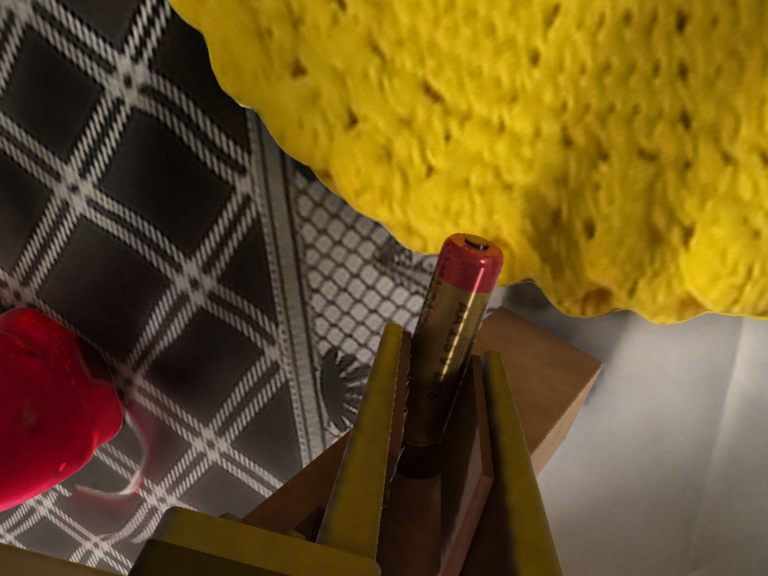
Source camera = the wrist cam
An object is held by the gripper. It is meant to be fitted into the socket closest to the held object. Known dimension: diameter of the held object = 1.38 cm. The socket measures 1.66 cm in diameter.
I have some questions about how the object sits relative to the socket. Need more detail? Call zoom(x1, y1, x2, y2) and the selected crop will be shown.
zoom(200, 230, 540, 570)
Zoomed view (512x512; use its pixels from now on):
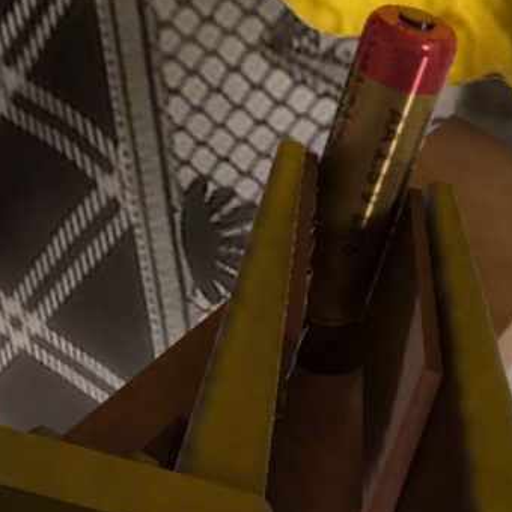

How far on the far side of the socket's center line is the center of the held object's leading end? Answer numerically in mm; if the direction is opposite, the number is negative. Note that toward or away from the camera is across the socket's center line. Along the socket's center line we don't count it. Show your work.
Leading end at [320, 300], socket at [319, 334]
Gap along the axis ≈ 4.4 mm
Pushed straight in, it lands at [313, 319]
Its miss has a component of 12.1 px farther from the camera
Scale that way ≈ 4.36 px/mm
Offset = 12.1 / 4.36 = 2.8 mm
=> 2.8

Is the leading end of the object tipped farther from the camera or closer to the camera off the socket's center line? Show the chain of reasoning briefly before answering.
If it were straight, the object would be seen about 48° from end-on
It's seen about 57° from end-on
Its rear end leans 57 - 48 = 9° farther from the camera, so its leading end points closer to the camera
=> closer

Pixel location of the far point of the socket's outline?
[331, 301]

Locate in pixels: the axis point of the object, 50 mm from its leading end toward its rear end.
[418, 15]

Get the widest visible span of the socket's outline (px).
105 px

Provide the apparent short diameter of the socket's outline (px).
73 px

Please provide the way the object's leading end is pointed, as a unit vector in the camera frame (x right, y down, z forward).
[-0.26, 0.88, 0.40]

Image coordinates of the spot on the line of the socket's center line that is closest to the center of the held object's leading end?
[326, 315]

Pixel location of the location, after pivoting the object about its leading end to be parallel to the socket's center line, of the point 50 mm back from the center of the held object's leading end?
[413, 36]

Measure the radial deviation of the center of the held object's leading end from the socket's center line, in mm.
3.2 mm
